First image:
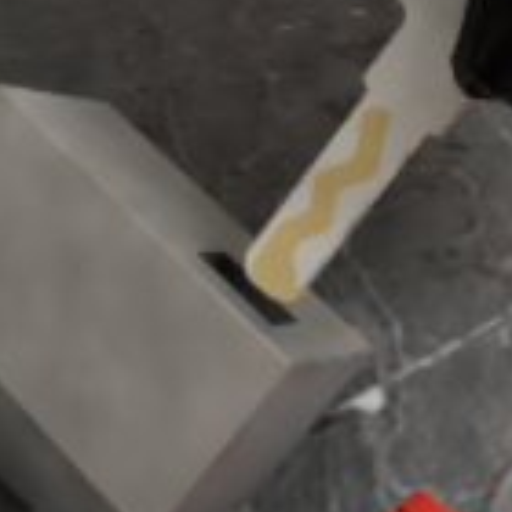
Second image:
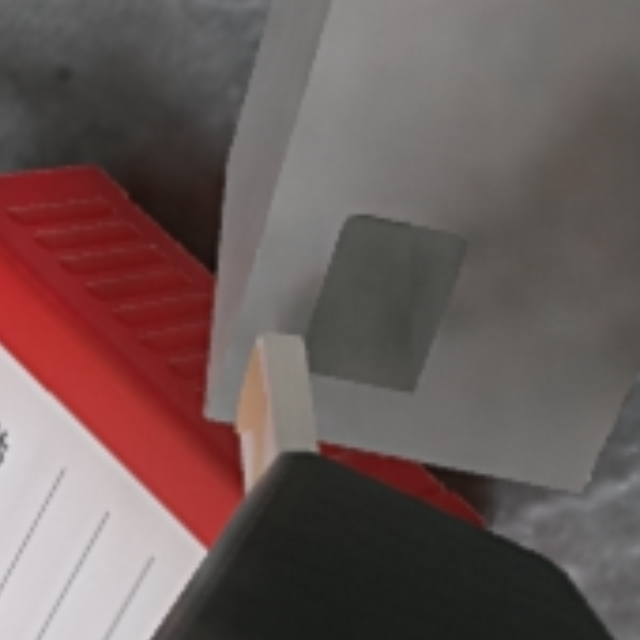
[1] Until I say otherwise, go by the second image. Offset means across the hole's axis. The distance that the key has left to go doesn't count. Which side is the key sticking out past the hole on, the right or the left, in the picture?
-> left
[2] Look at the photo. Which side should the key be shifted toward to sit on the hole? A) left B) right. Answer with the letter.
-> B
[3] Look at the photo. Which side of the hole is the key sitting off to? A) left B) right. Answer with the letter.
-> A
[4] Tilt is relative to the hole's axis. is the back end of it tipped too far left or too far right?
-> right
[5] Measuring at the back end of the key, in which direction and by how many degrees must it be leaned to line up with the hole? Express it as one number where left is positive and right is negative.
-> +6.5°
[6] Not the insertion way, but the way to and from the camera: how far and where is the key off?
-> 2.3 mm too far from the camera
